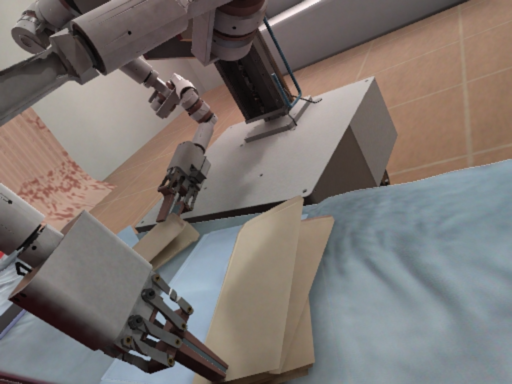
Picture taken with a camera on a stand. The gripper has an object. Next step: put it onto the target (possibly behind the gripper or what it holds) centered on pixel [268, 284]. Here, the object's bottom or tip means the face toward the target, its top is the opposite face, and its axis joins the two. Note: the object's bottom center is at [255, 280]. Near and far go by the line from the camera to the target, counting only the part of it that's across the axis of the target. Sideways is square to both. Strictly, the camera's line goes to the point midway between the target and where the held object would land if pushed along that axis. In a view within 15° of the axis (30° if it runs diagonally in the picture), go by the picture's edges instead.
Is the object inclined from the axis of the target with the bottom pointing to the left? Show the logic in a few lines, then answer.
Bottom at [255, 280]
10 mm back along its center line: [249, 275]
If it were straight, that would be at [251, 274]
The difference has a component of 1.9 px to the left
At about 0.86 px/mm, that's 1.9 / 0.86 = 2.2 mm
Its top leans asin(2.2 / 10) = 13° that way, so its bottom points to the right
Answer: No
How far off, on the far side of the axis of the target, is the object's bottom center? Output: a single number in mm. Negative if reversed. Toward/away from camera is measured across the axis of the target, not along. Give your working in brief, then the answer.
Bottom at [255, 280], target at [268, 284]
Gap along the axis ≈ 26.3 mm
Pushed straight on, it lands at [265, 295]
Its miss has a component of 7.1 px nearer to the camera
Scale that way ≈ 0.48 px/mm
Offset = 7.1 / 0.48 = 14.8 mm
Answer: -14.8
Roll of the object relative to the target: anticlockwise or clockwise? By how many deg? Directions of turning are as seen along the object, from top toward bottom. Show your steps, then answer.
Across its bottom, its midline runs from [232, 376] to [270, 213]
Matched to the target, that would run from [222, 378] to [278, 209]
So it's rolled about 7° anticlockwise
Answer: Anticlockwise, 7°
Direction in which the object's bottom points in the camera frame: [0.65, 0.65, 0.39]
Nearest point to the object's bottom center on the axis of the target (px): [258, 269]
